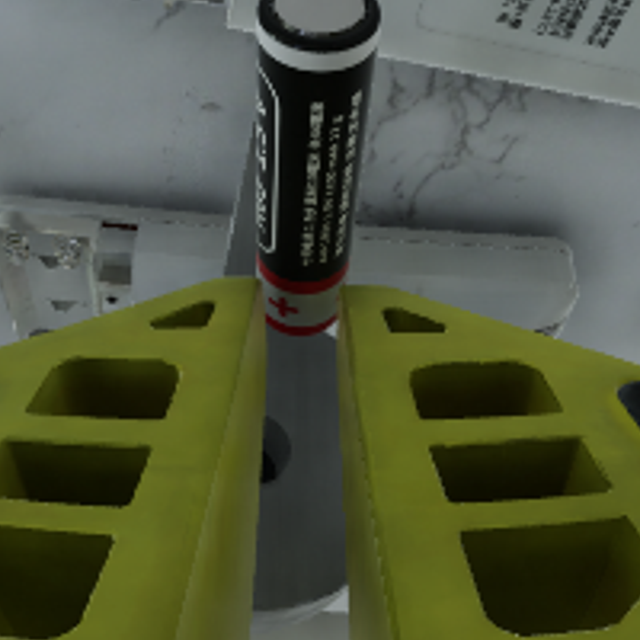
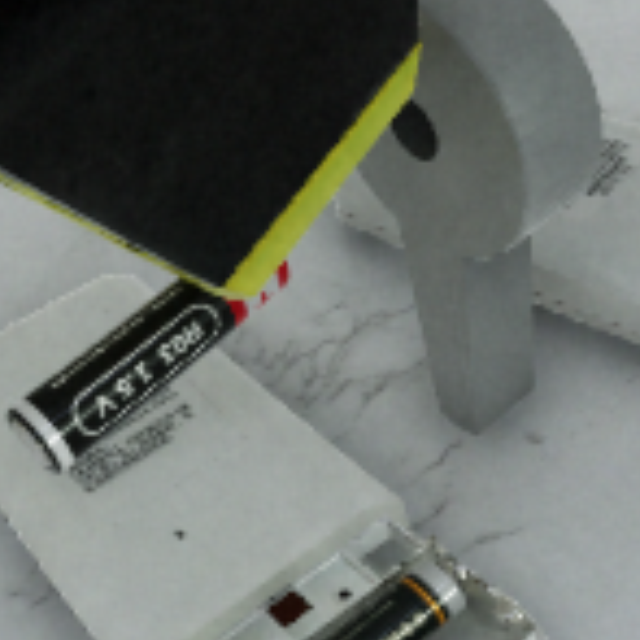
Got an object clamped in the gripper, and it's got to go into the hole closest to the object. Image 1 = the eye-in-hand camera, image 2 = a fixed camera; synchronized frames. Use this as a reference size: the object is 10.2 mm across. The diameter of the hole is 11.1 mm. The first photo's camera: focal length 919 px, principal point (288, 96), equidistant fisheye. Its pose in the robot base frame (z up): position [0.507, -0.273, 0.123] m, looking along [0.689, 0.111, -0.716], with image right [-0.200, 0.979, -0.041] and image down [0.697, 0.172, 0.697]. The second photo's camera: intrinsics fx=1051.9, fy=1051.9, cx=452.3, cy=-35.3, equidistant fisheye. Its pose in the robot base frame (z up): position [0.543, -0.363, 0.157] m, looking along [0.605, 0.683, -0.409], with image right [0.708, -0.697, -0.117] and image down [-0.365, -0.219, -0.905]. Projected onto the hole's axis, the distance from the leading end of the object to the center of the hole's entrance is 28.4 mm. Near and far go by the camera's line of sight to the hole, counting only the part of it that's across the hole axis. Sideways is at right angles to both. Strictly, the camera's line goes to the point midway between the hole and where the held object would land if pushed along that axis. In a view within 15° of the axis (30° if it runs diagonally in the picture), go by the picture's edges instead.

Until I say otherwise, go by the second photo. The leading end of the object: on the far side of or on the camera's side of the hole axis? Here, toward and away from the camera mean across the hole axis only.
Far side
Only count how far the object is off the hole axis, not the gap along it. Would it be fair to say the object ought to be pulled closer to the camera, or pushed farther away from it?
pulled
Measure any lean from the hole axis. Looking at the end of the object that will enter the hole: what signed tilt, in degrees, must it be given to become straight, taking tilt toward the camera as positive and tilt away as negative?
8°
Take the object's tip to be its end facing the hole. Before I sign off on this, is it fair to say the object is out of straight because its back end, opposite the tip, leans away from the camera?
No
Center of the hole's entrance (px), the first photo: (251, 447)
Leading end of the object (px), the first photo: (299, 306)
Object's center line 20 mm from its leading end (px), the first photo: (306, 198)
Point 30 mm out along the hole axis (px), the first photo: (297, 343)
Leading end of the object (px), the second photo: (270, 251)
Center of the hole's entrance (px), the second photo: (412, 128)
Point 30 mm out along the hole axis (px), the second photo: (254, 225)
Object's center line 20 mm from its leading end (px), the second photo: (169, 333)
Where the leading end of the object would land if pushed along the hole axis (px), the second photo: (416, 160)
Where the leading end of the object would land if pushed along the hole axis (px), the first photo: (257, 409)
